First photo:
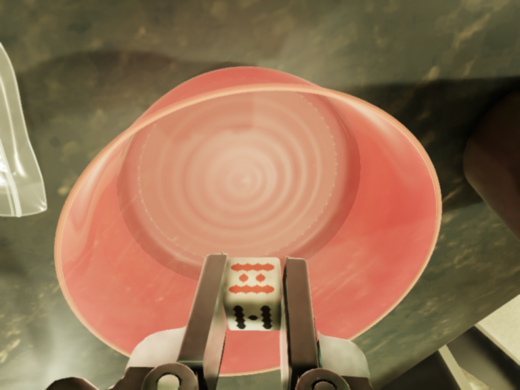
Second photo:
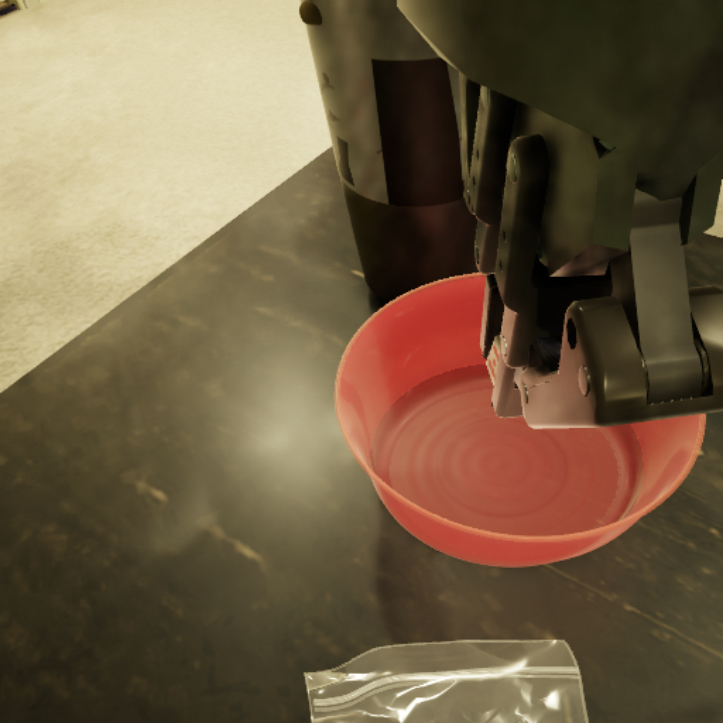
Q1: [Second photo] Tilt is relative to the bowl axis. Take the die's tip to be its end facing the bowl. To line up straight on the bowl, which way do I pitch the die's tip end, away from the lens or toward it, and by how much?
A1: Toward the lens, 9°

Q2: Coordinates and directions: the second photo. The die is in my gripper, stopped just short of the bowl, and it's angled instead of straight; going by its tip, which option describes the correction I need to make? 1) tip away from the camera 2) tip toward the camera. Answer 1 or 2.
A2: 2

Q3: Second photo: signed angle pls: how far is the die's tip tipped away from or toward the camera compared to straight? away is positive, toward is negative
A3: +9°

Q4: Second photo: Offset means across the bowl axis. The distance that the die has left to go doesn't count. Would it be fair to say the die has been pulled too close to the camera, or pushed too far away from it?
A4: pulled

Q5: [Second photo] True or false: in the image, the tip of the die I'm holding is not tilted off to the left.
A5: False

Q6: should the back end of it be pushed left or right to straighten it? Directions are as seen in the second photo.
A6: left
